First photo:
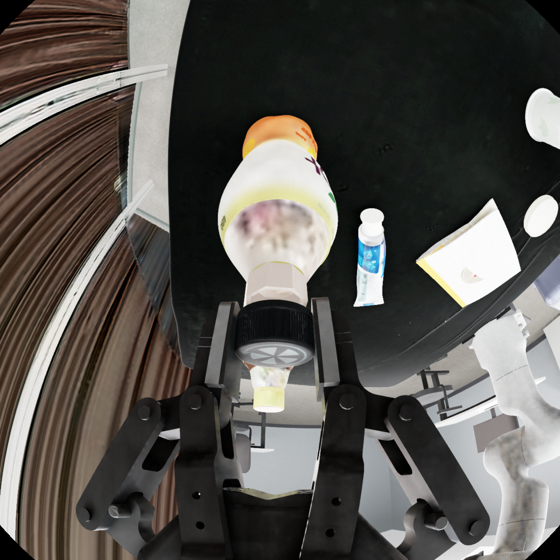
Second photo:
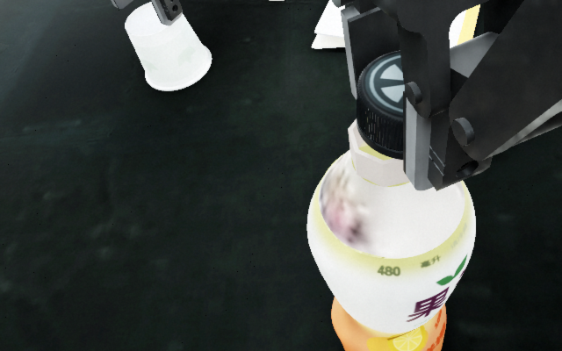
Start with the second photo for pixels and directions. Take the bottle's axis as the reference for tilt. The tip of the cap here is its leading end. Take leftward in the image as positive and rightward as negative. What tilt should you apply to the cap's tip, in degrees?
-4°
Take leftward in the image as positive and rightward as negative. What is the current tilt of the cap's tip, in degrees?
4°
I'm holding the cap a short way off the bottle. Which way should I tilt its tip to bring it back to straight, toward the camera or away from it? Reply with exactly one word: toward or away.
away
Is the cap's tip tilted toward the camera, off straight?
Yes.
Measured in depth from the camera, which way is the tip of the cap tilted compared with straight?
Toward the camera
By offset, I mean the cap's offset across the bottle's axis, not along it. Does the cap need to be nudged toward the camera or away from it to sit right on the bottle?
Toward it
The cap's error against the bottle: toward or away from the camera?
Away
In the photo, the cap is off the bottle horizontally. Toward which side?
The right side
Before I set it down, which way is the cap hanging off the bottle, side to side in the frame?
Right
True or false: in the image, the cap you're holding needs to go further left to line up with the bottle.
True
